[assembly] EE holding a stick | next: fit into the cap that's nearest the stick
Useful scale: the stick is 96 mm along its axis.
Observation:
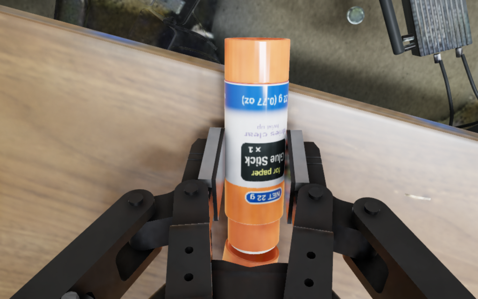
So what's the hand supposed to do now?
Swing the stick's back end 9 degrees to the right, pivoting on its leading end. Move the stick 3.8 mm away from the viewer. Then slide it straight in.
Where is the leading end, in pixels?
(253, 242)
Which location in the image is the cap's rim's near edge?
(249, 260)
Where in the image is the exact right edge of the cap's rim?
(277, 252)
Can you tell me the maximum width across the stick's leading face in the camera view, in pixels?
47
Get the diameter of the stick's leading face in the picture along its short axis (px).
24
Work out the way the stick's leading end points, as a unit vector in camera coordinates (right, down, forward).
[-0.01, 0.95, 0.30]
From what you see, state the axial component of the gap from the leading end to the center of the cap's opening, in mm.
4.9
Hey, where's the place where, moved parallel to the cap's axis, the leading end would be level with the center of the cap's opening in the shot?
(251, 251)
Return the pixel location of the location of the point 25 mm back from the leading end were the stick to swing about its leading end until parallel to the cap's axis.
(263, 196)
